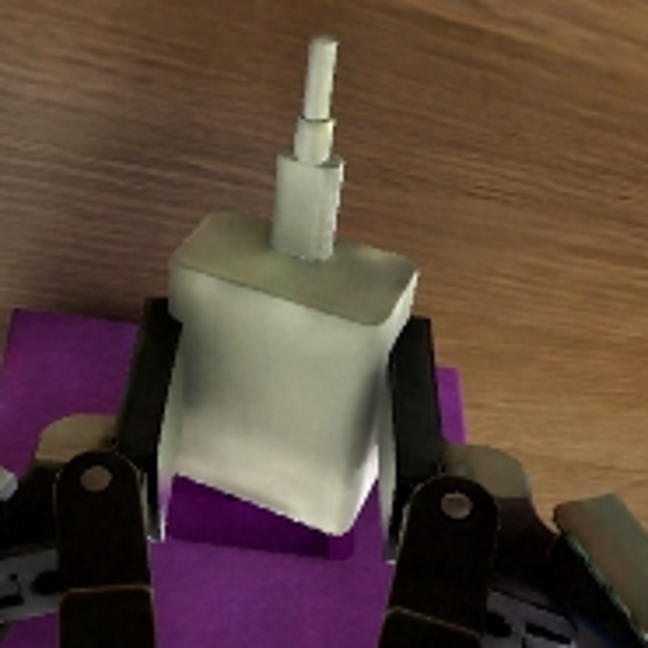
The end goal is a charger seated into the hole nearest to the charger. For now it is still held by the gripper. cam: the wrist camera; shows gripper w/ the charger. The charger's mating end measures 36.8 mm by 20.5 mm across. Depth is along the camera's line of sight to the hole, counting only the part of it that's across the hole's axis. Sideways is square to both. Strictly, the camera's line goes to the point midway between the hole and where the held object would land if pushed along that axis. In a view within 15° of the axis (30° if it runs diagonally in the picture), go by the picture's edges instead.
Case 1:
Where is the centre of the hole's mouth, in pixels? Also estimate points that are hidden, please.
x=261, y=501

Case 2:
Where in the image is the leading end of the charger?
x=268, y=500

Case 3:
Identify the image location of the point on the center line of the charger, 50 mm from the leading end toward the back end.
x=290, y=293

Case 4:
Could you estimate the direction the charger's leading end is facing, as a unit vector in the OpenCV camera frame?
[-0.02, 0.80, 0.61]

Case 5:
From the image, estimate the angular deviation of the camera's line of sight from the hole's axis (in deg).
30°

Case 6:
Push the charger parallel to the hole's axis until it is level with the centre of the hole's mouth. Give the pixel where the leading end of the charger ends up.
x=261, y=516

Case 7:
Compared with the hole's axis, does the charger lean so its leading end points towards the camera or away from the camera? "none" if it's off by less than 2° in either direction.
towards

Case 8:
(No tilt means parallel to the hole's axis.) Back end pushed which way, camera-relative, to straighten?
Toward the camera.

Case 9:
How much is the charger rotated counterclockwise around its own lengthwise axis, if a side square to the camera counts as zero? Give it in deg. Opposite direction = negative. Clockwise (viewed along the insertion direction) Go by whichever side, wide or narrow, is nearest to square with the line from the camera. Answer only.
-19

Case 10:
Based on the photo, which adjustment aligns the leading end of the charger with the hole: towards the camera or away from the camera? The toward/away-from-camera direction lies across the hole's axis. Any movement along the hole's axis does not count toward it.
away

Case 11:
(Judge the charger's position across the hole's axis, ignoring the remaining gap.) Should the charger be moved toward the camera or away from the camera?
away from the camera

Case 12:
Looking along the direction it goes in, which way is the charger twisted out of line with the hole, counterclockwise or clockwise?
It's twisted 25° clockwise out of line.

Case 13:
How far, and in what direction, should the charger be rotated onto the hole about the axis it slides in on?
25 degrees counterclockwise

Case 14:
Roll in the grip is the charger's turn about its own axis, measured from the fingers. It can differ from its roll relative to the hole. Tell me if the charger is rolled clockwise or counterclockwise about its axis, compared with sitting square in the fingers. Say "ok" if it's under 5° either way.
clockwise

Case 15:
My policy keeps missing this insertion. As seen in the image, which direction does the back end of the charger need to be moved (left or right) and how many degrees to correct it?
Right, 12 degrees

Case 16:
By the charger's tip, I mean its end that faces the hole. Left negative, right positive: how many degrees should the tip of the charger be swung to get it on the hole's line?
-12°
